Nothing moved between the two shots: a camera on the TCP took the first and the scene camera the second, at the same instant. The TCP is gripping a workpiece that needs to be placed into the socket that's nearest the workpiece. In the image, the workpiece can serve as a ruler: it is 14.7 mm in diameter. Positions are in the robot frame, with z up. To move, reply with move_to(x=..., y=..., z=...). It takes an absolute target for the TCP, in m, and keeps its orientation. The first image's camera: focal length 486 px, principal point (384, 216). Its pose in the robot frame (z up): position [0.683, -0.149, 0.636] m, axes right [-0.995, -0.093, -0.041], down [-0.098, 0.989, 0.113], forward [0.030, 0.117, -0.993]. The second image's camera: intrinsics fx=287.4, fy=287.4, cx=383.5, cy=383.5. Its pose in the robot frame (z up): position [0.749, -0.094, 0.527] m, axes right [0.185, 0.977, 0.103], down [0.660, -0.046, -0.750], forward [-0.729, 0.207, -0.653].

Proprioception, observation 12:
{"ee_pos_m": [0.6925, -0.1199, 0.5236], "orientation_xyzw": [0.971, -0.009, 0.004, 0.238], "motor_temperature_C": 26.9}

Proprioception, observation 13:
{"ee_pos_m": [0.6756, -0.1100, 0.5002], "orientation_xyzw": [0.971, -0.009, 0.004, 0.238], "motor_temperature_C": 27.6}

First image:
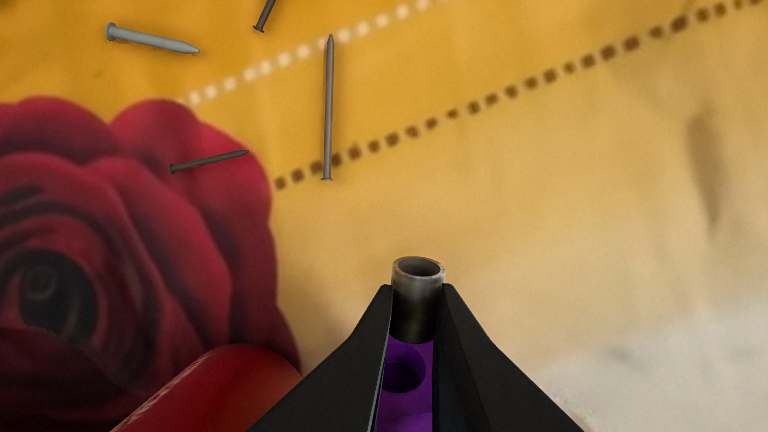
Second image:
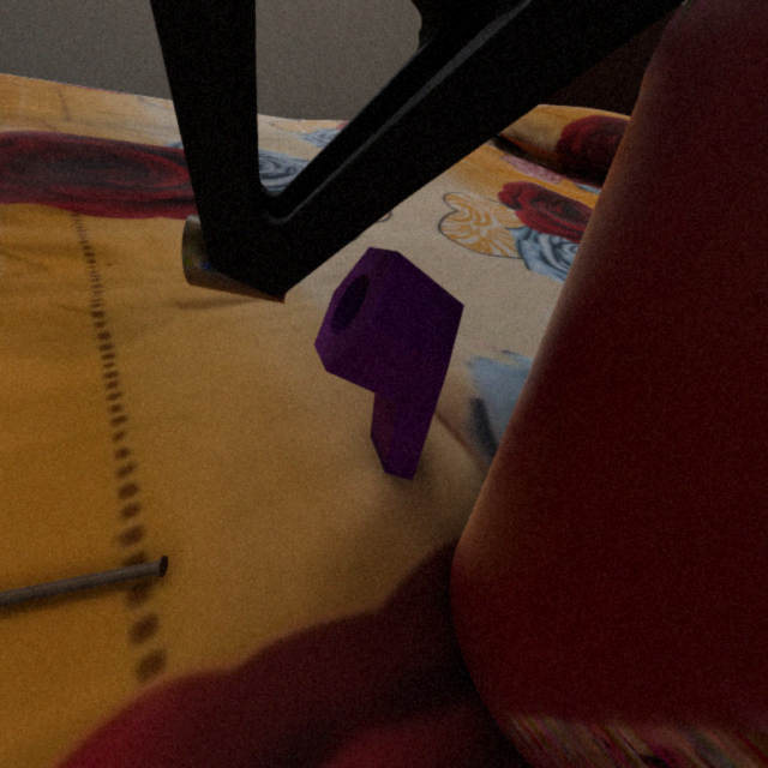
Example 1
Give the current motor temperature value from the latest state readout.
27.6 C
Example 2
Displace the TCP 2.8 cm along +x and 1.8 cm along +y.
move_to(x=0.7036, y=-0.0920, z=0.5002)
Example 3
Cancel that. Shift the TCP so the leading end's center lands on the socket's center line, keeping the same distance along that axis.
move_to(x=0.6784, y=-0.1088, z=0.5021)
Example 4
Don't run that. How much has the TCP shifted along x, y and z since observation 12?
[-0.0169, 0.0099, -0.0234]
